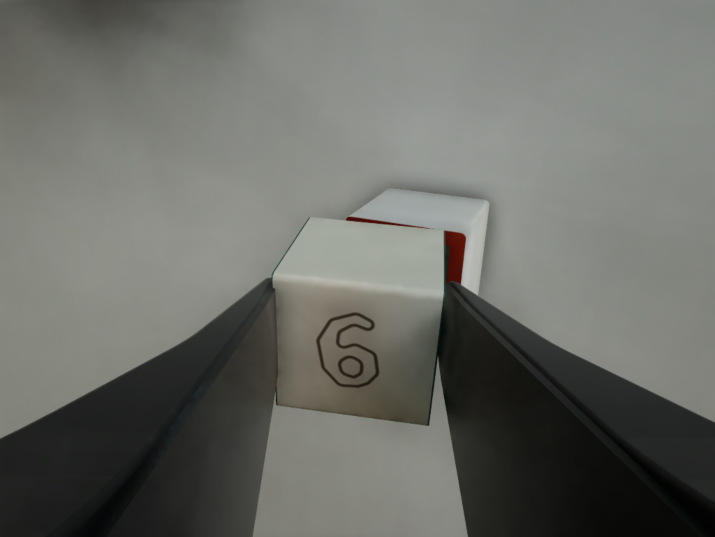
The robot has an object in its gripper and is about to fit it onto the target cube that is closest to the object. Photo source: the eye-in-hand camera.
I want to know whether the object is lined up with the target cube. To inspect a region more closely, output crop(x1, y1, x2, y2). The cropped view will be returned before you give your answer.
crop(250, 100, 570, 420)
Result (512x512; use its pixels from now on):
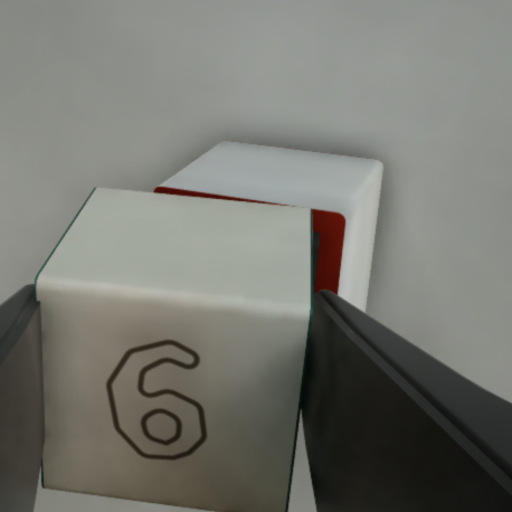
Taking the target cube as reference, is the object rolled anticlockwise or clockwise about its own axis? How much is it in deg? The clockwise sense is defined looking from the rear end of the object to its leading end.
clockwise, 2°
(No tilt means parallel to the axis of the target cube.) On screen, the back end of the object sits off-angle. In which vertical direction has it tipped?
Down
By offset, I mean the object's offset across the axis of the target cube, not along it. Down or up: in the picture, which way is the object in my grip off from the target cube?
up
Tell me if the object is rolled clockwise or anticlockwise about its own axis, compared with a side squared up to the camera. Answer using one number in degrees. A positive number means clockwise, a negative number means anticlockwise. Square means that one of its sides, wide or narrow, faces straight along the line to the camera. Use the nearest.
-10
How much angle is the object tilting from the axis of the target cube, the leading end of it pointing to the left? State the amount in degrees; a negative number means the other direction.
14
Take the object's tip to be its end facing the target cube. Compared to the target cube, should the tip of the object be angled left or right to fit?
Right.
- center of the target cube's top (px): (240, 291)
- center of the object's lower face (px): (197, 289)
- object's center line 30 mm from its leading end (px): (165, 408)
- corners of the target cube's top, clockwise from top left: (151, 184), (347, 213), (327, 397), (149, 357)
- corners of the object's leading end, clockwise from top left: (96, 184), (314, 204), (291, 387), (96, 364)
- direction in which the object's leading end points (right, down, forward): [0.15, -0.43, 0.89]
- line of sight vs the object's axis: 28°
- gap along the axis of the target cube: 7.6 mm
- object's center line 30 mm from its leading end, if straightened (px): (104, 386)
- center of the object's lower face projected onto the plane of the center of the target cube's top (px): (215, 271)
